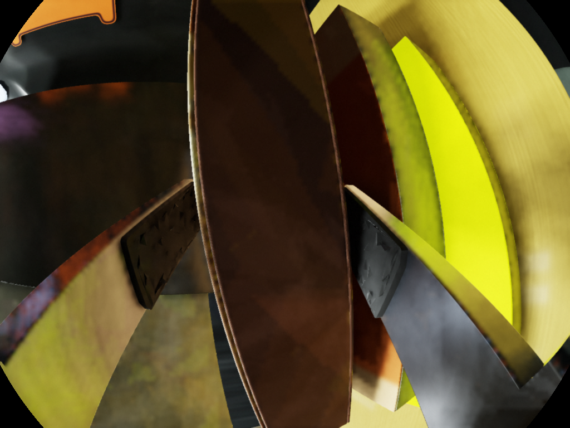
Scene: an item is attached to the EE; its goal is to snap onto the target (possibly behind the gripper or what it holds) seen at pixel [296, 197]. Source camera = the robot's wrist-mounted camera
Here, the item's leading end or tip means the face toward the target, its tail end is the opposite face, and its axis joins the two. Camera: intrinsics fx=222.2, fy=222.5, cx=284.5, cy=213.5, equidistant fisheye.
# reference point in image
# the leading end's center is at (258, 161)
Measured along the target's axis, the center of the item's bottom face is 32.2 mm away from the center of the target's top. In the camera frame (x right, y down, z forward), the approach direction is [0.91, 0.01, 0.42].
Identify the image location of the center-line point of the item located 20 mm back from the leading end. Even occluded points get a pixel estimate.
(226, 165)
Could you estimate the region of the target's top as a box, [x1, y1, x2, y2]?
[257, 3, 394, 413]
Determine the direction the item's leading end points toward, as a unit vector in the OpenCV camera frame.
[0.92, -0.16, 0.36]
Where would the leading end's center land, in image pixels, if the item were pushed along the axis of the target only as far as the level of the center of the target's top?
(302, 166)
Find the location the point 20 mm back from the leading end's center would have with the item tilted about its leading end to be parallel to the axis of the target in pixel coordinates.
(227, 159)
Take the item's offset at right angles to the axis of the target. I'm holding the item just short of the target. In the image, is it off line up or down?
up
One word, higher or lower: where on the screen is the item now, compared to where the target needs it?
higher
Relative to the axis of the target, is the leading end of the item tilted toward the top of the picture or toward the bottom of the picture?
up
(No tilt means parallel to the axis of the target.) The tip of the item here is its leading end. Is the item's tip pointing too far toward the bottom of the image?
No
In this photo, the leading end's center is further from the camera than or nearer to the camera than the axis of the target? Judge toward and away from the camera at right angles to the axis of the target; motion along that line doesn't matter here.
nearer
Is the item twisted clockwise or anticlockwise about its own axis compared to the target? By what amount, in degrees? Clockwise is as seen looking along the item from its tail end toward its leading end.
11° clockwise
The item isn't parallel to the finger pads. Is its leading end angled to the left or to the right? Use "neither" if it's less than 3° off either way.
right
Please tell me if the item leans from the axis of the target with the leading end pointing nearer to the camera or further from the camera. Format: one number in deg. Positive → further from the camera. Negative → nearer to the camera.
-2
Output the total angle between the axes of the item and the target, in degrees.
10
